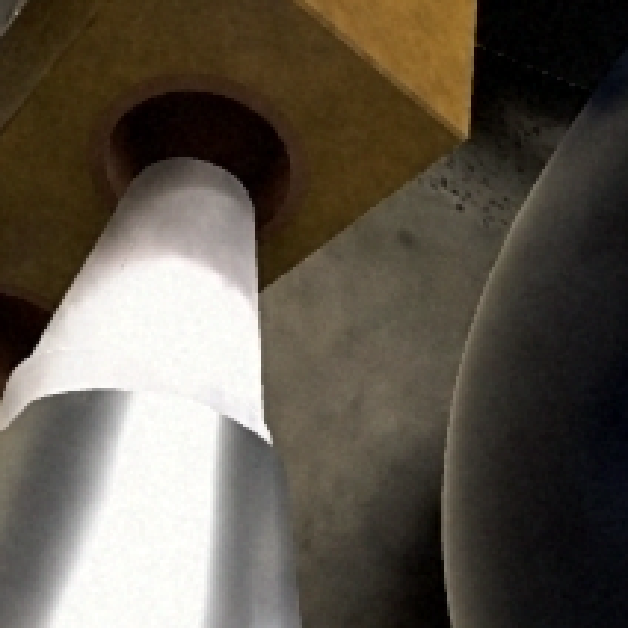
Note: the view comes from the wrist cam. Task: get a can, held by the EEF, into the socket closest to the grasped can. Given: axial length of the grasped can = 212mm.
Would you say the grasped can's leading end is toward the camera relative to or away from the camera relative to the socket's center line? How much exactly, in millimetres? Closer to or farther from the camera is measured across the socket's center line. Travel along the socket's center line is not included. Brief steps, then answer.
Leading end at (192, 192), socket at (197, 171)
Gap along the axis ≈ 6.3 mm
Pushed straight in, it lands at (199, 161)
Its miss has a component of 10.4 px toward the camera
Scale that way ≈ 5.55 px/mm
Offset = 10.4 / 5.55 = 1.9 mm
Answer: Toward, 1.9 mm
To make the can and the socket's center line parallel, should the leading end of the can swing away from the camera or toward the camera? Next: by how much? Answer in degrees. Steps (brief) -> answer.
If it were straight, the can would be seen about 43° from end-on
It's seen about 49° from end-on
Its back end leans 49 - 43 = 6° away from the camera, so its leading end points toward the camera
Answer: Away, 6°
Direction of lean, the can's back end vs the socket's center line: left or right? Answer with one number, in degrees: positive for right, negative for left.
-1
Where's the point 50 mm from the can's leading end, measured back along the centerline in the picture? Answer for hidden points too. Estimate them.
(124, 502)
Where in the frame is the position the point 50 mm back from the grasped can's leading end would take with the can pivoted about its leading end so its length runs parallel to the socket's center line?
(133, 480)
